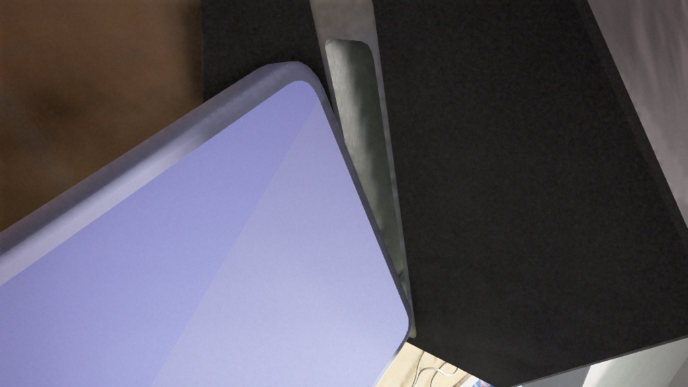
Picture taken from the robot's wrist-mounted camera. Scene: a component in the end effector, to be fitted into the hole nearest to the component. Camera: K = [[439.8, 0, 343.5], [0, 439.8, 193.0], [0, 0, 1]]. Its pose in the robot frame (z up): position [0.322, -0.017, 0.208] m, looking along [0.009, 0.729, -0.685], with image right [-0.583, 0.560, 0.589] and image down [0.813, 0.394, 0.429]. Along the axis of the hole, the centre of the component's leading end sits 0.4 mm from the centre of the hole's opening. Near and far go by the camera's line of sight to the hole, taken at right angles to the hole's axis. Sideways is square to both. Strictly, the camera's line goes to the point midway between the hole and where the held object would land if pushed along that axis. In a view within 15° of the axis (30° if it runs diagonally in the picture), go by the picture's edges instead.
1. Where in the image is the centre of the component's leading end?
(361, 210)
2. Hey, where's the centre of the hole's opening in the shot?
(376, 210)
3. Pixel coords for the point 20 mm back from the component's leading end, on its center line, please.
(300, 276)
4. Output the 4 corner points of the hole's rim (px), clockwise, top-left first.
(323, 37), (371, 42), (410, 319), (379, 304)
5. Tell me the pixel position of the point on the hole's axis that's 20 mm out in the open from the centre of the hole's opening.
(318, 278)
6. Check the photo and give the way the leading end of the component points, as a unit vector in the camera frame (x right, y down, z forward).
[0.60, -0.60, 0.53]
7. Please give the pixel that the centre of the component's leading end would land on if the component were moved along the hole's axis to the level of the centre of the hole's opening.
(362, 209)
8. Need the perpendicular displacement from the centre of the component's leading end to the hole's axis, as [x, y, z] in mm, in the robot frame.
[-1.7, -0.6, 3.6]
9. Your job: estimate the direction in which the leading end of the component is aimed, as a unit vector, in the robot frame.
[-0.83, 0.49, -0.27]
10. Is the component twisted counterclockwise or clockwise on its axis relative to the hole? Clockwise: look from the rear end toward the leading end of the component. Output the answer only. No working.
counterclockwise
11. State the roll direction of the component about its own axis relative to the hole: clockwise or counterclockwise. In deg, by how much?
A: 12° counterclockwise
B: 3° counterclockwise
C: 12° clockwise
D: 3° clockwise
A
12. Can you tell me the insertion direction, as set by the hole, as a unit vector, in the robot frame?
[-0.82, 0.49, -0.30]
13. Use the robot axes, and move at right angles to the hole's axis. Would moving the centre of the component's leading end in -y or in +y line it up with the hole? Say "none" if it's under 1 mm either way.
none
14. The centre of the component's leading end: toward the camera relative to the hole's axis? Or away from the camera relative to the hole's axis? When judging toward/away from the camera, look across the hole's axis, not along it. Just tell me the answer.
away
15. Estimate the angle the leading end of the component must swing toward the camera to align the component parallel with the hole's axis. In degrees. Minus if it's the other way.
-1
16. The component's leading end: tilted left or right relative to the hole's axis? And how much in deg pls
right, 1°
